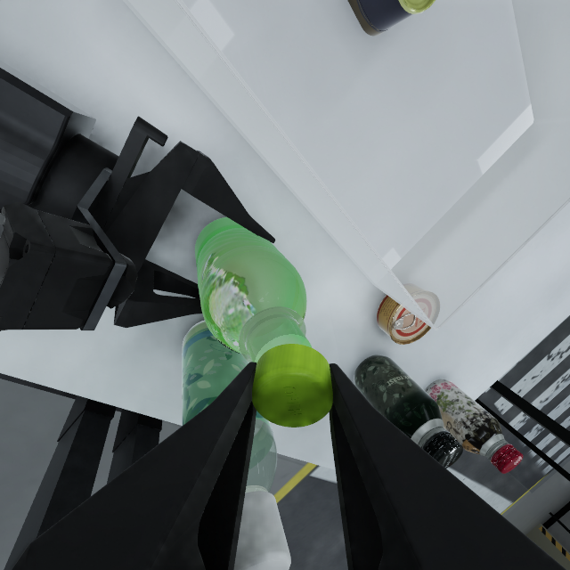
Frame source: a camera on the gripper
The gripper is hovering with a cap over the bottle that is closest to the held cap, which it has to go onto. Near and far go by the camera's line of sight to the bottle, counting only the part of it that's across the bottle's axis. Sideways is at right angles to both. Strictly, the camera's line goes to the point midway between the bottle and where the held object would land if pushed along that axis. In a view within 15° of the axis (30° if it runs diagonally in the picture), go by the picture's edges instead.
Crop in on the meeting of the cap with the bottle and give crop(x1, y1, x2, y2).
crop(230, 290, 350, 410)
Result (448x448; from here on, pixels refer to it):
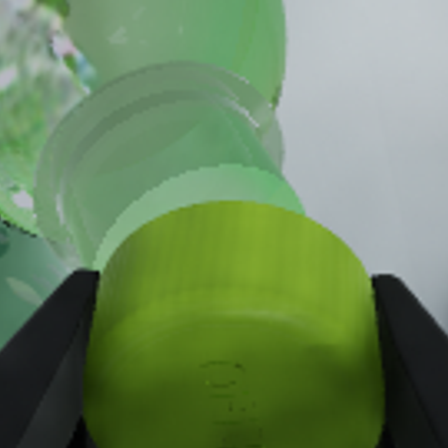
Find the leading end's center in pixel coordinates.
x=235, y=312
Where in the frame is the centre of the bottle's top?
x=203, y=261
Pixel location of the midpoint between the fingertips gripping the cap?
x=234, y=316
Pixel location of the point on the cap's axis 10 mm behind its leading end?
x=232, y=388
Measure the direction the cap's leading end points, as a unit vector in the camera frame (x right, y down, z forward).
[0.05, -0.44, 0.89]
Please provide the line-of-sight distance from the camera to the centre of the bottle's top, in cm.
11.4 cm
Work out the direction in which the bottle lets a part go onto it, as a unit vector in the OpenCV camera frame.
[-0.33, -0.41, 0.85]
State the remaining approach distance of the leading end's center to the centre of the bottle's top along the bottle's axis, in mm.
6.0 mm
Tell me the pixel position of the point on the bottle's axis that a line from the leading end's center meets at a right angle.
x=222, y=298
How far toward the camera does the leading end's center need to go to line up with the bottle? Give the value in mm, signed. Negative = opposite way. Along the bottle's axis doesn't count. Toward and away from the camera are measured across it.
2.8
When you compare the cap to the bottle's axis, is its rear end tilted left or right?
Left
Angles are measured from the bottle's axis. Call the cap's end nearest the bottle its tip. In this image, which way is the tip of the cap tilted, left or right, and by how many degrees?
Right, 21.1 degrees
